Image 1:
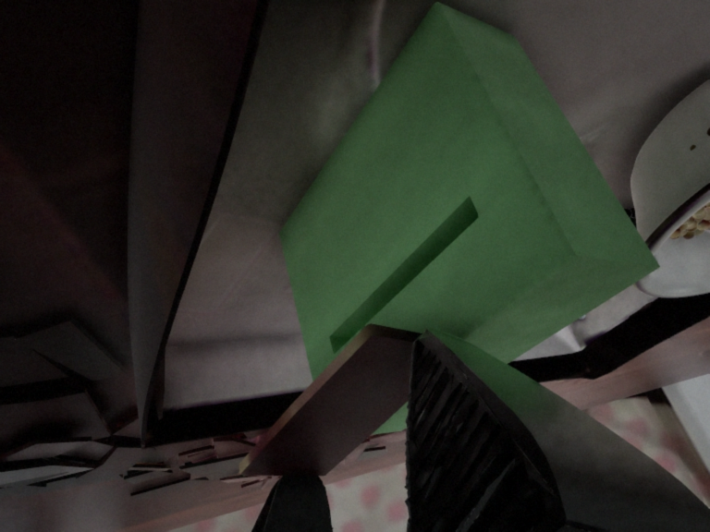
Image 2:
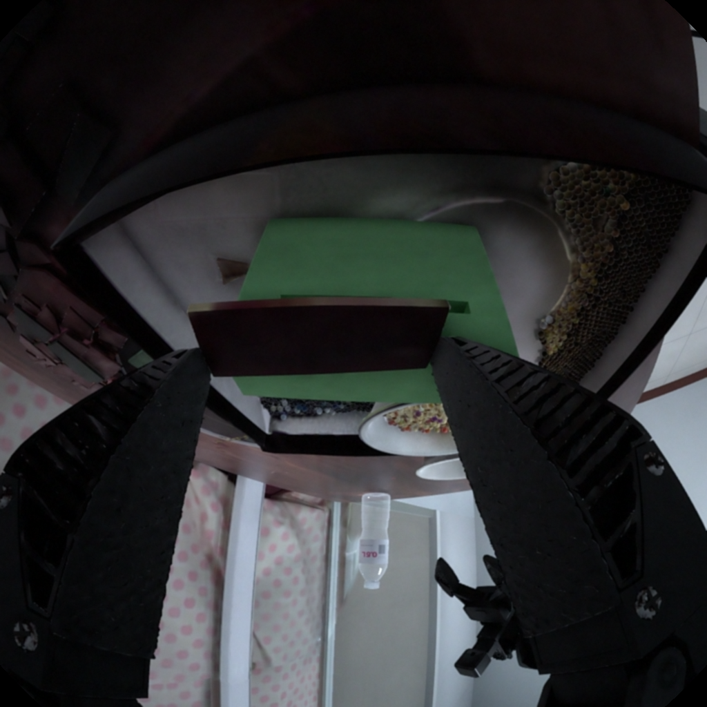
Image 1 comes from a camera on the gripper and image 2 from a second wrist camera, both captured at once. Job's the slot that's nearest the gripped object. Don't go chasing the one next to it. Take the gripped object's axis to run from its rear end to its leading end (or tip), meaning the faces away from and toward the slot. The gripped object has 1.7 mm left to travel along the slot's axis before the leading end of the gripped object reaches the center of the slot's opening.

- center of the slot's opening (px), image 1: [391, 286]
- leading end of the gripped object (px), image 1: [384, 418]
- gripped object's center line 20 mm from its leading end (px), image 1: [309, 411]
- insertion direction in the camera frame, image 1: [0.83, 0.07, 0.55]
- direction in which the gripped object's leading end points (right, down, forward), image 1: [0.83, 0.21, 0.52]
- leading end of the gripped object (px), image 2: [319, 371]
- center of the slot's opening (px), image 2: [374, 302]
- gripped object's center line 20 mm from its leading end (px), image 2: [317, 315]
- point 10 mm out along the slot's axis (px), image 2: [376, 279]
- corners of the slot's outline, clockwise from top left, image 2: [279, 294], [468, 301], [471, 314], [276, 306]
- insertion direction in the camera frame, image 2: [0.00, 0.56, 0.83]
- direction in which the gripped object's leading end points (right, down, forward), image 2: [-0.06, 0.66, 0.75]
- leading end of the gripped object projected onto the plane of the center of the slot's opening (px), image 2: [319, 375]
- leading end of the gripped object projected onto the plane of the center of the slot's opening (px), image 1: [390, 417]
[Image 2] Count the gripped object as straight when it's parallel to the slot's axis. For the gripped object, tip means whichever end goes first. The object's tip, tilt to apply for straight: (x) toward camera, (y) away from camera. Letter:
y
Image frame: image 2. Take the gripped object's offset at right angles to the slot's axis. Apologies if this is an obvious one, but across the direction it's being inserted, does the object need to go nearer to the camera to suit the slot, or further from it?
further
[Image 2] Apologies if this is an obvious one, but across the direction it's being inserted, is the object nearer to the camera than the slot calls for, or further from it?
nearer
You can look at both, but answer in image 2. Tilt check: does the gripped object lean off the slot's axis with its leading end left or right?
left
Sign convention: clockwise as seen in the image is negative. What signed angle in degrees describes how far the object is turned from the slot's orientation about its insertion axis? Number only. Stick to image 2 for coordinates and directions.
7
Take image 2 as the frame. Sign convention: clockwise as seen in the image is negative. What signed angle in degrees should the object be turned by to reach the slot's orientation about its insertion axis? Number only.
-7
